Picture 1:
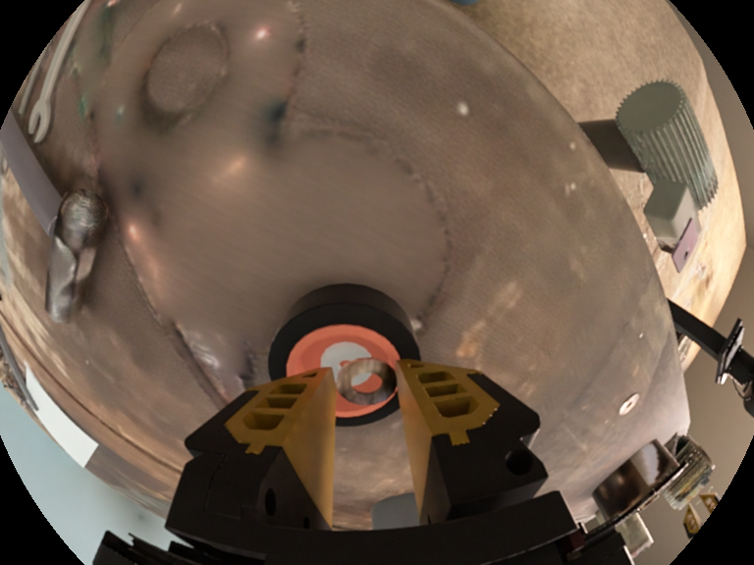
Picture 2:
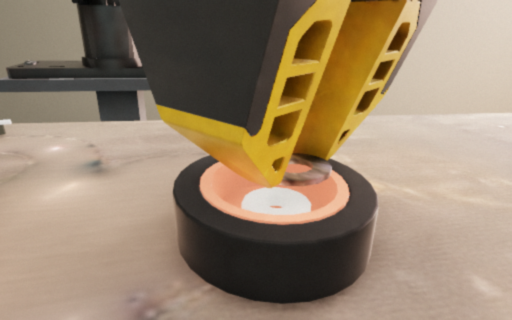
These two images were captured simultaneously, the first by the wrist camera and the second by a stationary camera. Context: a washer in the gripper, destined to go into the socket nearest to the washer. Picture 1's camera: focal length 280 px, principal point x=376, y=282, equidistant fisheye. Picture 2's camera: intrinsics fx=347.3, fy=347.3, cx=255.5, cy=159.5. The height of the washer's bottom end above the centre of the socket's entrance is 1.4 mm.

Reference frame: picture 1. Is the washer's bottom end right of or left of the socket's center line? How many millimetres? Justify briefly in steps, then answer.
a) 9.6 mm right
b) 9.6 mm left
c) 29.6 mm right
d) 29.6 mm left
Leading end at x=366, y=381, socket at x=344, y=377
Gap along the axis ≈ 1.4 mm
Pushed straight in, it lands at x=366, y=379
Its miss has a component of 22.3 px right
Scale that way ≈ 2.32 px/mm
Offset = 22.3 / 2.32 = 9.6 mm
=> a

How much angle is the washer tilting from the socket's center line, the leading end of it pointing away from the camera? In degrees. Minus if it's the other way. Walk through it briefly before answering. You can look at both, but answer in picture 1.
Leading end at x=366, y=381
10 mm back along its center line: x=367, y=397
If it were straight, that would be at x=367, y=397
The difference has a component of 0.7 px towards the camera
At about 1.69 px/mm, that's 0.7 / 1.69 = 0.4 mm
Its rear end leans asin(0.4 / 10) = 2° that way, so its leading end points away from the camera
=> 2

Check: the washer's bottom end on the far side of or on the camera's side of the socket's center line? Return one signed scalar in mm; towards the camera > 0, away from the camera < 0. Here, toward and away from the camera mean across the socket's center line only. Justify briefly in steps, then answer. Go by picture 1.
Picture 1: leading end at x=366, y=381, socket at x=344, y=377
Picture 2: leading end at x=294, y=170, socket at x=273, y=180
Let g be the gap along the axis, d the offset away from picture 1's camera, and s the offset to the right in picture 1
s ≈ 9.6 mm
In picture 1 it looks 1.0 mm out along the axis: 0.67 g + 0.74 d - 0.04 s = 1.0
In picture 2 it looks 3.9 mm out along the axis: 0.9 g - 0.31 d + 0.3 s = 3.9
Solving: g = 1.4 mm, d = 0.6 mm
=> -0.6

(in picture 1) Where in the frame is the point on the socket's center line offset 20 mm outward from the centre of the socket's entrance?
x=342, y=412

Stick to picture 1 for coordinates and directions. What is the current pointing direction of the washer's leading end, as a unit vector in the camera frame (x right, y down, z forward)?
[-0.04, -0.34, 0.94]

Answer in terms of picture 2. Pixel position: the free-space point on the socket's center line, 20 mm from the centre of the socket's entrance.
x=275, y=125

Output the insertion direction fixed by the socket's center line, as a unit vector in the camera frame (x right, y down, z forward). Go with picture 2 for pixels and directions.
[-0.02, 0.93, 0.37]

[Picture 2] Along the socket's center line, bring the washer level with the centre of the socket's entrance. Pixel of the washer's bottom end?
x=294, y=174

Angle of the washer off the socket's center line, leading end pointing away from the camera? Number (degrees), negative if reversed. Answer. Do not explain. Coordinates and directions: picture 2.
-1
